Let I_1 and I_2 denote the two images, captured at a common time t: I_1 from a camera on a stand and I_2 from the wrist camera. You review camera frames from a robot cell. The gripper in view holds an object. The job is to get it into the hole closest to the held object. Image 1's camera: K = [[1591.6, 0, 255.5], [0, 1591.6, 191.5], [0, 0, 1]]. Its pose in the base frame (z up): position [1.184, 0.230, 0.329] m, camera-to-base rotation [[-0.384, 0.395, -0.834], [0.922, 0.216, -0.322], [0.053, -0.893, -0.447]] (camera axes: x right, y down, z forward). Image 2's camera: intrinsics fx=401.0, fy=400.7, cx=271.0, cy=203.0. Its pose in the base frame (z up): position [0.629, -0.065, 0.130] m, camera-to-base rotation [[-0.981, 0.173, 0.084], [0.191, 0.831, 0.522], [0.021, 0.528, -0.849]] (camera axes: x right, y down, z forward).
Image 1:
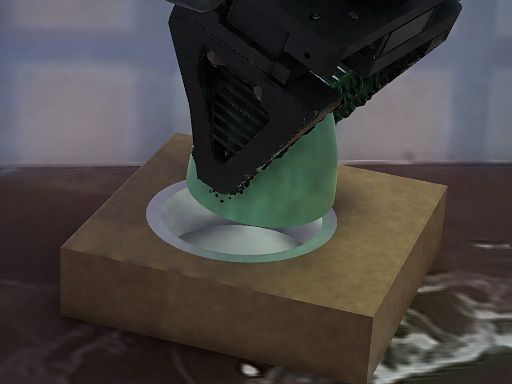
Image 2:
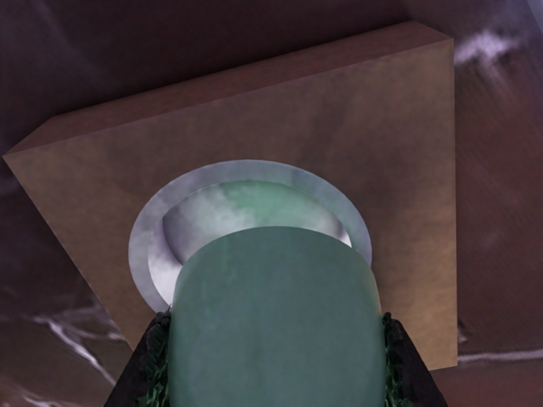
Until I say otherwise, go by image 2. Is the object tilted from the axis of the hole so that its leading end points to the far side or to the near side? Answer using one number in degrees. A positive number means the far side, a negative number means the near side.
-6
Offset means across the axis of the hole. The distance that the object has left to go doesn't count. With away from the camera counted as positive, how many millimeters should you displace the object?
-3.4 mm
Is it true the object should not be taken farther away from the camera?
Yes
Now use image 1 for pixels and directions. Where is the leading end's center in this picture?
(260, 187)
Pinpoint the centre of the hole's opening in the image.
(241, 215)
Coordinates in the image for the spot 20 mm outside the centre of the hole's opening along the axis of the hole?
(244, 171)
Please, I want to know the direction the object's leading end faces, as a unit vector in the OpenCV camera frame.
[-0.13, 0.85, 0.51]
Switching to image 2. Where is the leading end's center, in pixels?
(275, 300)
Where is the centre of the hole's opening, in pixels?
(251, 268)
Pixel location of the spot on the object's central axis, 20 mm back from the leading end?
(276, 361)
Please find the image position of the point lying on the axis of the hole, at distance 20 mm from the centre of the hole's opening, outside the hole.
(249, 315)
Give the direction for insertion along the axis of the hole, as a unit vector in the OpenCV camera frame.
[-0.02, -0.53, 0.85]
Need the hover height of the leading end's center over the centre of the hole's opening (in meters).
0.0111 m
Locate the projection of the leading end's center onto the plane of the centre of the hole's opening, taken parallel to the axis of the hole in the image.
(274, 276)
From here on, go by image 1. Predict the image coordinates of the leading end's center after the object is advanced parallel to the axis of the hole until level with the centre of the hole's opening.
(259, 211)
